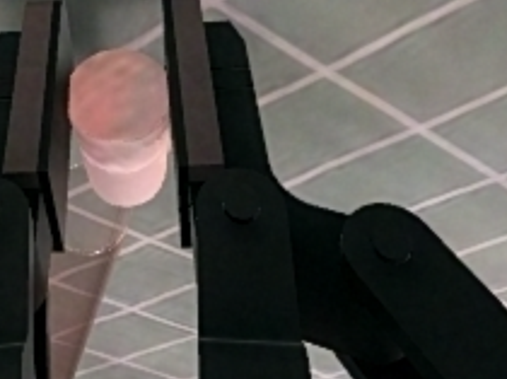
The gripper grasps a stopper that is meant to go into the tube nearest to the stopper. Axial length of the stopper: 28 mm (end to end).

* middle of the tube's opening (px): [86, 206]
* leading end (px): [126, 170]
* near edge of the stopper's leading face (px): [116, 207]
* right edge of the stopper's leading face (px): [164, 179]
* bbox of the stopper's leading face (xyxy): [87, 135, 165, 208]
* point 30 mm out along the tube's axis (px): [104, 137]
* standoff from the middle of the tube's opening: 0.0132 m
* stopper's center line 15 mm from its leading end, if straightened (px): [138, 134]
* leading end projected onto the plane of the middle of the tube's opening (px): [117, 198]
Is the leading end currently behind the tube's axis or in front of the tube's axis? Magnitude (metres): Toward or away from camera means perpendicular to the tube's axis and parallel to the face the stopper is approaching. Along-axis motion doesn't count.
behind, 0.0039 m
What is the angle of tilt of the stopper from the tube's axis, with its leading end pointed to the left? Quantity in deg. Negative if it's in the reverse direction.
-12
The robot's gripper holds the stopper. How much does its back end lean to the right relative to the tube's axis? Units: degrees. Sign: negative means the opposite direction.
-12
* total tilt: 12°
